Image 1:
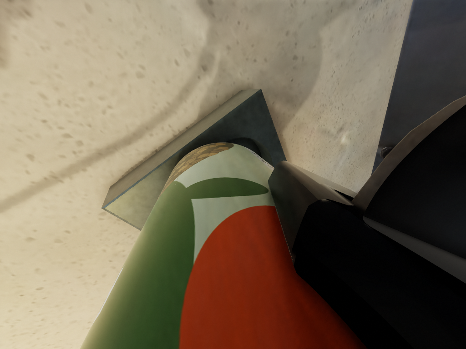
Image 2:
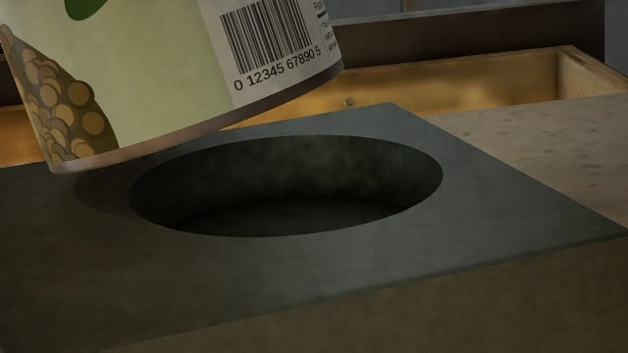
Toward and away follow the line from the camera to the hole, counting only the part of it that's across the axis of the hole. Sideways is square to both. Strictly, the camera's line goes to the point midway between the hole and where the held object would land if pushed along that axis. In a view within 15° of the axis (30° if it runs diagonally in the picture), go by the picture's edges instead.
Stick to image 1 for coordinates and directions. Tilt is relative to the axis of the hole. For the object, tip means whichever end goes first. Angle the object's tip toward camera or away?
toward
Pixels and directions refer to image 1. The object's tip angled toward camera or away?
away
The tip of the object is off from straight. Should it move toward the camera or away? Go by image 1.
toward
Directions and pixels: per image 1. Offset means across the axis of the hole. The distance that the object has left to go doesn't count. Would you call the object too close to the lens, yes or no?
Yes
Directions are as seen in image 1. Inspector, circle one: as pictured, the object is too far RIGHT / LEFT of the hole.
Left
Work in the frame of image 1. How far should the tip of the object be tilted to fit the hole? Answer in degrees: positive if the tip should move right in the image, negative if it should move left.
-10.4°
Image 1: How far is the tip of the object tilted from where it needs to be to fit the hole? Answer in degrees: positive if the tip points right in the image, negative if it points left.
+10.4°
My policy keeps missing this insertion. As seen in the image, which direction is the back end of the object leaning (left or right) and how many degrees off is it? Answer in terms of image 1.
Left, 10.4 degrees
